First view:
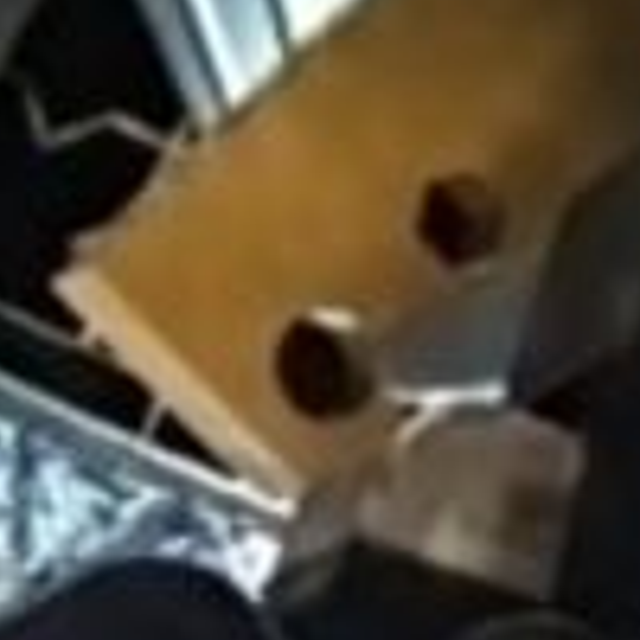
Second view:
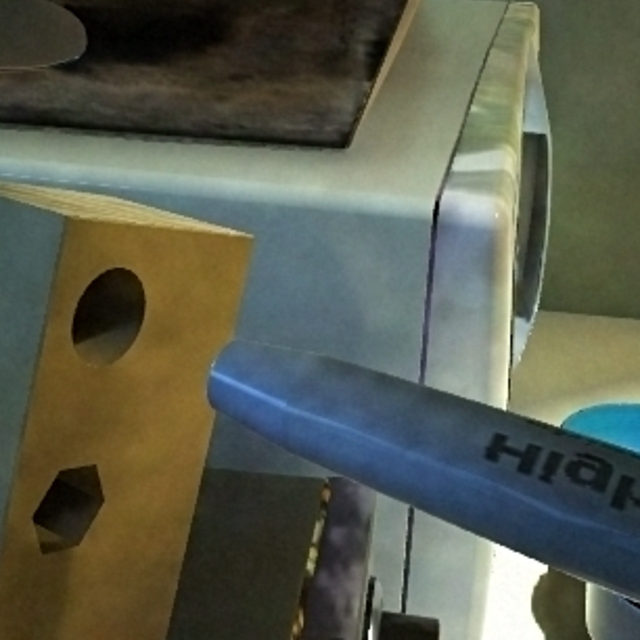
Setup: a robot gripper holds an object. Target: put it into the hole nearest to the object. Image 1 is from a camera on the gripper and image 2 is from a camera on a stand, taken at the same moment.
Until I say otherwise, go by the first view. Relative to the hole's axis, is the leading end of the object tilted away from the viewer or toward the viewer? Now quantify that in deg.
away, 1°

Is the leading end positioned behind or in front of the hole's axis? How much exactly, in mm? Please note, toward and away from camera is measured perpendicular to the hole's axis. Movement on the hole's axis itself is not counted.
behind, 2 mm

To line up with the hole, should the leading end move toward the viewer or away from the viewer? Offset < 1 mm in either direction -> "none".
toward

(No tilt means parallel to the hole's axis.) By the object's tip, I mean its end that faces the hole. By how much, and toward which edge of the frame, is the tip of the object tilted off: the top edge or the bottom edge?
3° toward the bottom edge

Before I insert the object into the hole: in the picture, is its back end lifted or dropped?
Lifted

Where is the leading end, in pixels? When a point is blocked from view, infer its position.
(408, 361)

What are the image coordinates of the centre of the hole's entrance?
(328, 366)

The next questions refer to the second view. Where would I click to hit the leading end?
(227, 374)

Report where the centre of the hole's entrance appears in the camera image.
(110, 317)

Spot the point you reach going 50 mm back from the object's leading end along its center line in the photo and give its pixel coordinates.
(625, 521)

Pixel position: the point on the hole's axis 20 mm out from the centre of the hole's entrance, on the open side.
(226, 359)

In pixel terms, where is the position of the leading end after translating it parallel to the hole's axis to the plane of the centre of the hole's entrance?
(100, 327)

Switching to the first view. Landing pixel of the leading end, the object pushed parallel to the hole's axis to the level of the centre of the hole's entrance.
(343, 366)
